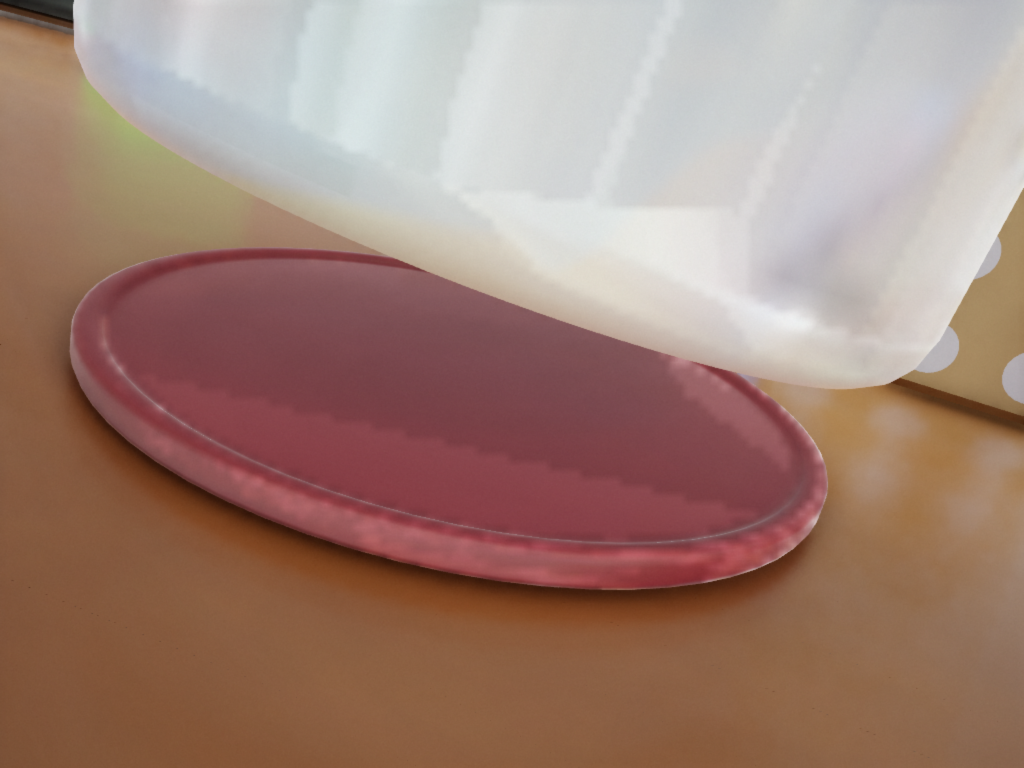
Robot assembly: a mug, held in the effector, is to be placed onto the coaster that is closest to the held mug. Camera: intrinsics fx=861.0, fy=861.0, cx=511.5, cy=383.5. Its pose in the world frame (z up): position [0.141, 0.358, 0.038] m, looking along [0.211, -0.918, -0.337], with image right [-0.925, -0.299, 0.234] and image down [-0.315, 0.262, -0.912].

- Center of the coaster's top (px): x=471, y=353
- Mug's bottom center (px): x=507, y=221
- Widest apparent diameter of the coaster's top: 775 px
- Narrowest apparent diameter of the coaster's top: 264 px
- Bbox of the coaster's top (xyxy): [73, 245, 823, 557]
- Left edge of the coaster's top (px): x=114, y=268
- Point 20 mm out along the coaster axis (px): x=508, y=196
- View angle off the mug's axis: 83°
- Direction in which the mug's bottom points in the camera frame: [-0.35, 0.89, 0.30]
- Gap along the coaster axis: 18.3 mm
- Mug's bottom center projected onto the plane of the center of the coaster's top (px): x=471, y=372
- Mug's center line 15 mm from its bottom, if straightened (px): x=540, y=81
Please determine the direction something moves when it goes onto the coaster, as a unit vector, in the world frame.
[0.00, 0.00, -1.00]
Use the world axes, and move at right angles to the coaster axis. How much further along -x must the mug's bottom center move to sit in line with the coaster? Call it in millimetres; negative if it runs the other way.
-2.4
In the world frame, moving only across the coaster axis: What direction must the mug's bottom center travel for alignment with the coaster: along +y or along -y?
-y
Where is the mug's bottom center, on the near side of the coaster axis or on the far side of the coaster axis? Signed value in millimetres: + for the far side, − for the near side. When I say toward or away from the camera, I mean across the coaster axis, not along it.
-6.8
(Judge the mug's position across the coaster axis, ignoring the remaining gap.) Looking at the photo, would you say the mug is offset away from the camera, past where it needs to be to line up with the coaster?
No
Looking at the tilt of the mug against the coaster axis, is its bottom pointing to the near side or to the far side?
Near side
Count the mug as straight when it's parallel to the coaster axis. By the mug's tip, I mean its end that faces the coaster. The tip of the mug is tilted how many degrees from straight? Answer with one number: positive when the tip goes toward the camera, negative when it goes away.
+2°
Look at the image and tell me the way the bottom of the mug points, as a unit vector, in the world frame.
[0.10, 0.07, -0.99]
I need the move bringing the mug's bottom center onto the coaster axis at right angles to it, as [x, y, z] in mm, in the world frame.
[2.4, -6.4, 0.0]
